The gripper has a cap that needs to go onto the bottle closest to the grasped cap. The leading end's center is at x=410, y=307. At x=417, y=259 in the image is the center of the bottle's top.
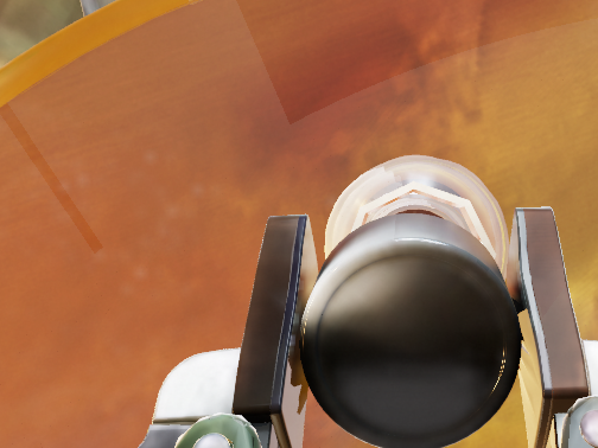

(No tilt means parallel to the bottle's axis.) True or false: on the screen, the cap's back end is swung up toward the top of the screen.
False

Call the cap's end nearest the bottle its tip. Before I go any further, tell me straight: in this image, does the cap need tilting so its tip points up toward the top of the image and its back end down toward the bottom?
No

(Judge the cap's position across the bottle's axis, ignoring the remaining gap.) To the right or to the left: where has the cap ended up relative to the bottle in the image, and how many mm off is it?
To the left, 1.3 mm

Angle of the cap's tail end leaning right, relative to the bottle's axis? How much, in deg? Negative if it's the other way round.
0

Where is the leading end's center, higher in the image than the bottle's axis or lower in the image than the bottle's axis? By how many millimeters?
lower, 8.0 mm

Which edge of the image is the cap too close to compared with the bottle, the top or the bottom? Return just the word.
bottom

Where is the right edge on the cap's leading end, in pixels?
x=507, y=306

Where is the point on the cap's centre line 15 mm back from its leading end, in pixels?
x=411, y=341

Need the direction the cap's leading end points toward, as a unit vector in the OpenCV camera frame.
[-0.06, -0.11, 0.99]

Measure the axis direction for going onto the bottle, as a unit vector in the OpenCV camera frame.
[-0.05, 0.15, 0.99]

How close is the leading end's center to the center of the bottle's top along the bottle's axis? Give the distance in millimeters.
Unclear when looking along the axis: about 0 to 13 mm. A side view would settle it.

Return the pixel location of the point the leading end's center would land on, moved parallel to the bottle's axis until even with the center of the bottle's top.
x=410, y=302

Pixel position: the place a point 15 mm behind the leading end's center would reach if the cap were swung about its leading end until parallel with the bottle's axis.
x=410, y=316
